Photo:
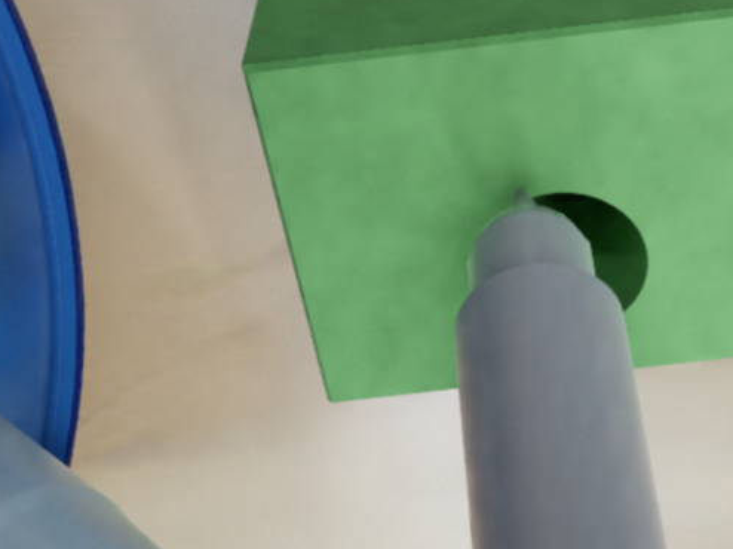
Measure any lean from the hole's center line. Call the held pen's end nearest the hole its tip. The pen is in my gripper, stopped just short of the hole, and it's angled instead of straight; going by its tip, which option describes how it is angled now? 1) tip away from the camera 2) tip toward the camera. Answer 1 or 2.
2
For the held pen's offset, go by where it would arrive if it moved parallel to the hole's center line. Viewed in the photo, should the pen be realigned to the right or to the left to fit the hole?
Right
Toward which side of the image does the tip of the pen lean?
Left
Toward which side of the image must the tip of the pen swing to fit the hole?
Right
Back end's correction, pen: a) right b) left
b
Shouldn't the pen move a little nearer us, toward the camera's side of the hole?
No
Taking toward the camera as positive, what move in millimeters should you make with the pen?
-6.4 mm
